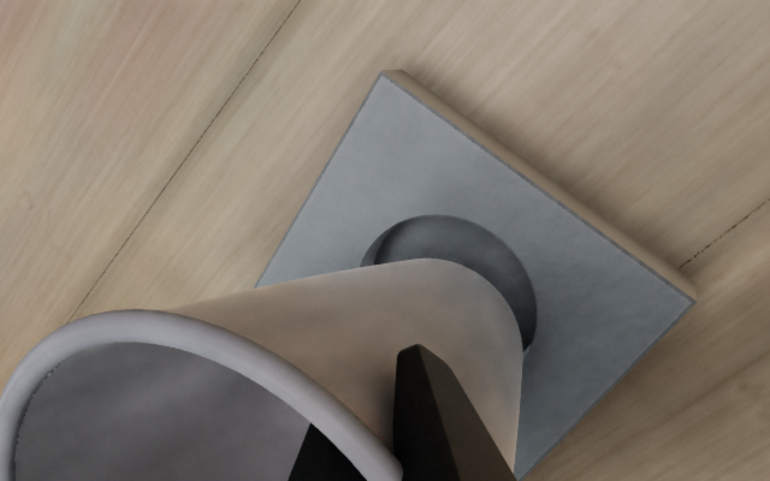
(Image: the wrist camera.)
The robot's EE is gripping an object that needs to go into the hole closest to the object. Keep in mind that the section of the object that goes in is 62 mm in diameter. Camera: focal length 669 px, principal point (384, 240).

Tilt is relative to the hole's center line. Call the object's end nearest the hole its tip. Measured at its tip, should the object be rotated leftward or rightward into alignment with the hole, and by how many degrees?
Leftward, 3°

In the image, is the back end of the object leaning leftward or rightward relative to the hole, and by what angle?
Leftward, 3°

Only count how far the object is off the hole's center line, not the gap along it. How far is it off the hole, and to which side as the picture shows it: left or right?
1 mm to the right

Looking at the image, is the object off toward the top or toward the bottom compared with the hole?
It's off toward the bottom of the image.

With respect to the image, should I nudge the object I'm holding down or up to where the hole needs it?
up

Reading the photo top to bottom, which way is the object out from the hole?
Toward the bottom
